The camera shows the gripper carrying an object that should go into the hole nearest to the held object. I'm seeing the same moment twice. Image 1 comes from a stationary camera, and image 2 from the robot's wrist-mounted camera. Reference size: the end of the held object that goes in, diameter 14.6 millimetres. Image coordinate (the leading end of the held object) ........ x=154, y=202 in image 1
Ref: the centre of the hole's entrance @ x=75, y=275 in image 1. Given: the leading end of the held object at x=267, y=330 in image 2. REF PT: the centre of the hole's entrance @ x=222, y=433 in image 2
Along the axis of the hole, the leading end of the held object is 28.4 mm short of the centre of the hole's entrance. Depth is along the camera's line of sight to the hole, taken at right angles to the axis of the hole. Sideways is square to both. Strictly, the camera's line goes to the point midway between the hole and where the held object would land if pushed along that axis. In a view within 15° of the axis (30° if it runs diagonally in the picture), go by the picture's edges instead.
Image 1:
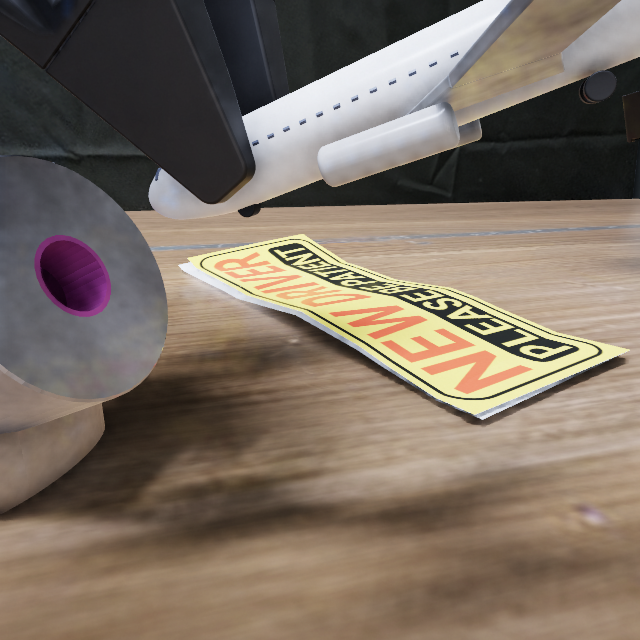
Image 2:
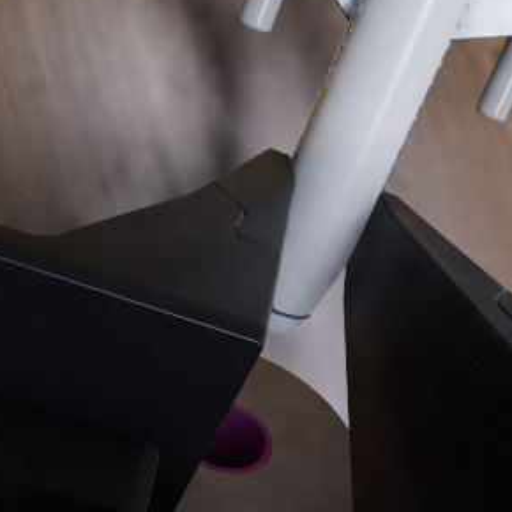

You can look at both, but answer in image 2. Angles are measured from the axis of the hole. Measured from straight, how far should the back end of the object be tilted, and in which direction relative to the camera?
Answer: 6°, toward the camera
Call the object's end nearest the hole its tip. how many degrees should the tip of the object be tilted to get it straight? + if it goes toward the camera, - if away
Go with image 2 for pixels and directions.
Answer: -6°
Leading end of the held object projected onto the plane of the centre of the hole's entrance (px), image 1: x=66, y=251
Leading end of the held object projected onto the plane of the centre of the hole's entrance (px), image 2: x=216, y=454
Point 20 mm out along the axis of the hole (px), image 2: x=256, y=350
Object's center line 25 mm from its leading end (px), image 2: x=322, y=202
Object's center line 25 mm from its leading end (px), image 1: x=251, y=162
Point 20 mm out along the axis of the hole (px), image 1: x=135, y=244
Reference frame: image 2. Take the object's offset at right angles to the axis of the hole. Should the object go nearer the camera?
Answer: No
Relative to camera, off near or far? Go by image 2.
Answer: Near
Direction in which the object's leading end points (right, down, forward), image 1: [-0.88, 0.21, 0.43]
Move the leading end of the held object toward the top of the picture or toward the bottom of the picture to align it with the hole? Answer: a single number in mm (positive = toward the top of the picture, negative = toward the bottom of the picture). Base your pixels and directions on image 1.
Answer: -5.8
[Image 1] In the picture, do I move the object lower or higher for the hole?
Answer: Move it lower in the picture.
